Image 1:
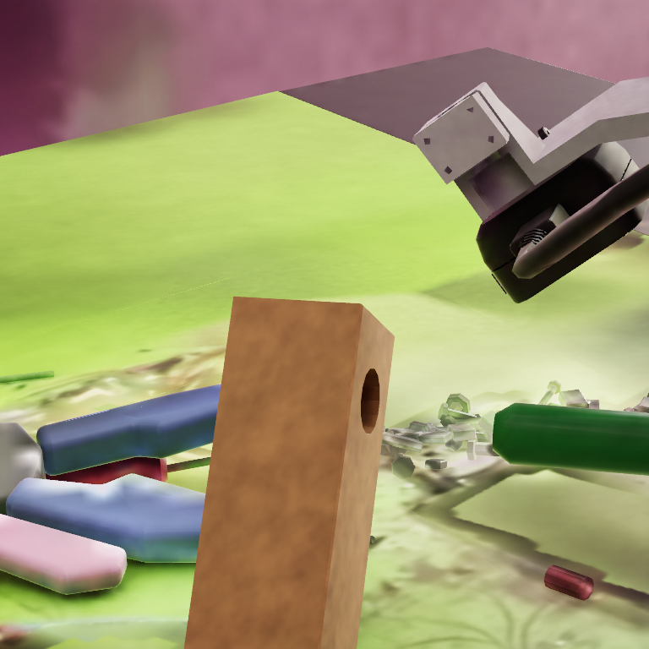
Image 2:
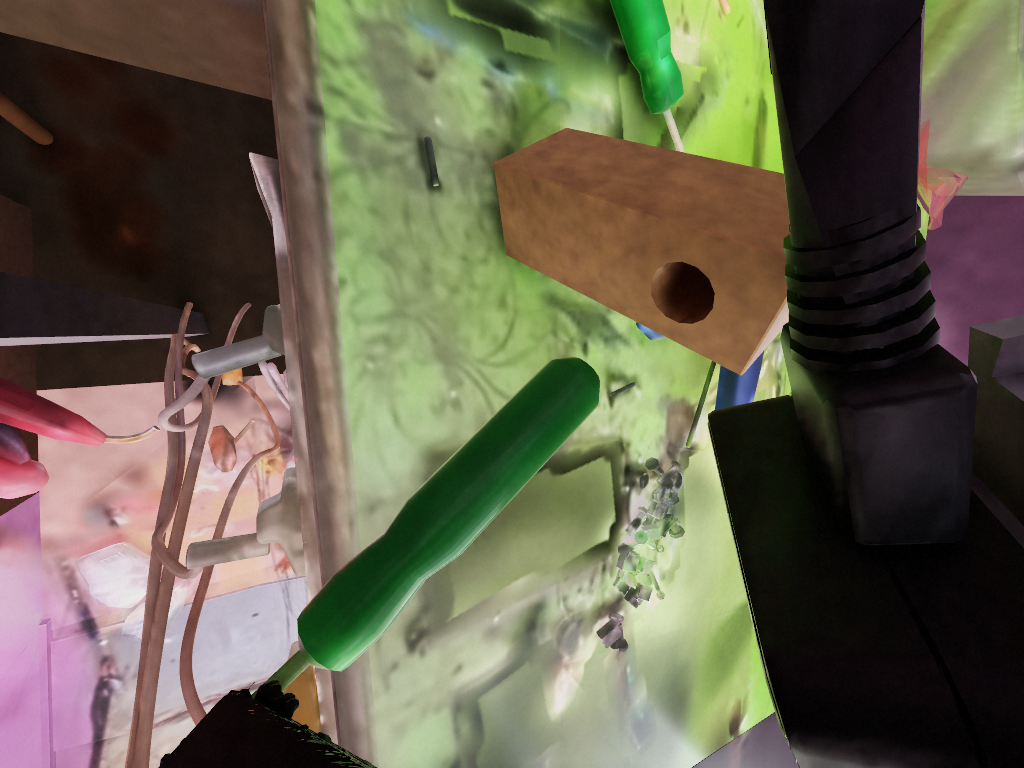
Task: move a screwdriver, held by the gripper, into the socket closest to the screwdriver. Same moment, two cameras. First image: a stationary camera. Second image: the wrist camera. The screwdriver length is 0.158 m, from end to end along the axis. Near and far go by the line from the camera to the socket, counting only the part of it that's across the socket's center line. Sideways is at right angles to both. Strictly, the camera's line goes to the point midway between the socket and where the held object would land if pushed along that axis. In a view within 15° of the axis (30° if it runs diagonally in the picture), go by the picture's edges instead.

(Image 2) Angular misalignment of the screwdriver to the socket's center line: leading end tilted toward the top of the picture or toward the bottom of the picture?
up

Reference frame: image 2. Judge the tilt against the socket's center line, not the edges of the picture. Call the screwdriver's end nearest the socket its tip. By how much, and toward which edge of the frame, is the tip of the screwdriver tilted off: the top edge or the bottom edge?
4° toward the top edge

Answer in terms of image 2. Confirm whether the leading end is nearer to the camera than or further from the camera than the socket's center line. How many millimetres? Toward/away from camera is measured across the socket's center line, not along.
further, 8.1 mm

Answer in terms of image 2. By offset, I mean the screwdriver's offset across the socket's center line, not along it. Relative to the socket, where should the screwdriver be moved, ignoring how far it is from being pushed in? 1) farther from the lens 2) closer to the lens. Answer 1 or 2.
2

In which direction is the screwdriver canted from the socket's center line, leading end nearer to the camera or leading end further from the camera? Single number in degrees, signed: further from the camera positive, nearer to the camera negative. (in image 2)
-5

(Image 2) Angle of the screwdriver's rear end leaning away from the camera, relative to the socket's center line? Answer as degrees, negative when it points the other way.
5
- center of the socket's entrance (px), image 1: [370, 401]
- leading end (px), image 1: [493, 431]
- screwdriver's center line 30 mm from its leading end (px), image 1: [605, 440]
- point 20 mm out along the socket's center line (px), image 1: [441, 406]
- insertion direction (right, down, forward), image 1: [-0.95, -0.06, 0.30]
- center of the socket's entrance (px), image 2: [680, 294]
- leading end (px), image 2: [584, 371]
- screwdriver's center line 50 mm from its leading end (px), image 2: [439, 518]
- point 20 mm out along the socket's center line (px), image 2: [636, 333]
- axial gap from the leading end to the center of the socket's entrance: 33.7 mm
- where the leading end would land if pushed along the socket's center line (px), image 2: [660, 306]
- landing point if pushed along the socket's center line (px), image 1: [374, 422]

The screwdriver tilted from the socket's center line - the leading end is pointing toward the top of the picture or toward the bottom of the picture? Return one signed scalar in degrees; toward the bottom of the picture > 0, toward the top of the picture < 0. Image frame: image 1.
0

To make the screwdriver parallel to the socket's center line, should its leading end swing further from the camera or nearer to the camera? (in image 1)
further
